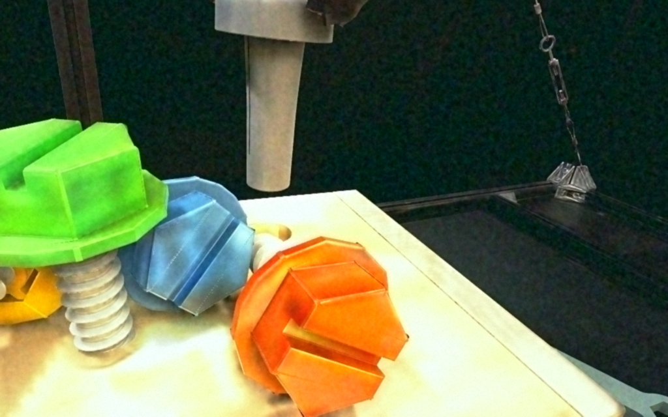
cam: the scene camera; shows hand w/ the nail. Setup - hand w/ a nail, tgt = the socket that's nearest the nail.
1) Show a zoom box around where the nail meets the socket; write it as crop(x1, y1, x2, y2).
crop(80, 20, 360, 300)
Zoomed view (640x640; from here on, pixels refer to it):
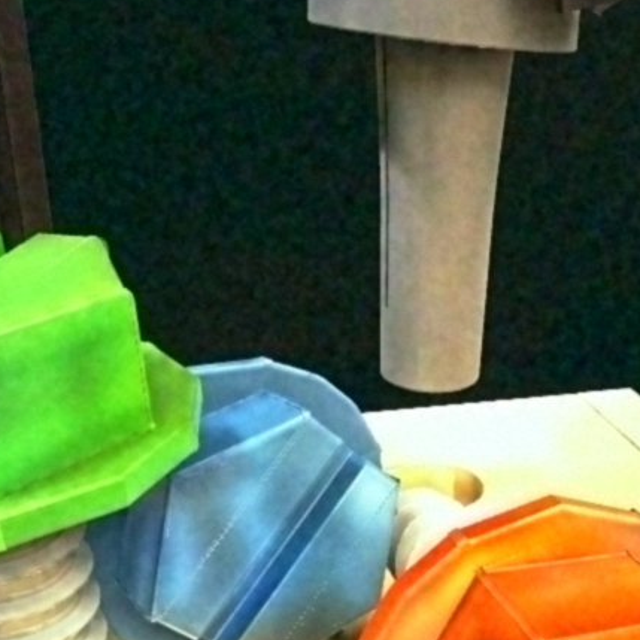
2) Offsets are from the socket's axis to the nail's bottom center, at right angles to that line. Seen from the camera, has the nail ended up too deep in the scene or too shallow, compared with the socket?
Too shallow
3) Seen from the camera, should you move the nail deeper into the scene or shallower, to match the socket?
Deeper
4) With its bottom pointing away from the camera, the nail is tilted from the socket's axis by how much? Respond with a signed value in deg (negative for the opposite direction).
0
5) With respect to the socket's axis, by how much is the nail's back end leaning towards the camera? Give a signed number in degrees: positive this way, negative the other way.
0
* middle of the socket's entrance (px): (433, 485)
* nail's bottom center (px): (429, 374)
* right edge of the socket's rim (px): (483, 487)
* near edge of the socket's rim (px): (432, 511)
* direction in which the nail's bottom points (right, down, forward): [-0.11, 0.90, 0.42]
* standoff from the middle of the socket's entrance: 19.4 mm
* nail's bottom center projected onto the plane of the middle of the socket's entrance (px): (424, 491)
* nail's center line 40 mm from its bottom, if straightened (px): (443, 81)
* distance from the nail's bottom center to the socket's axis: 2.3 mm
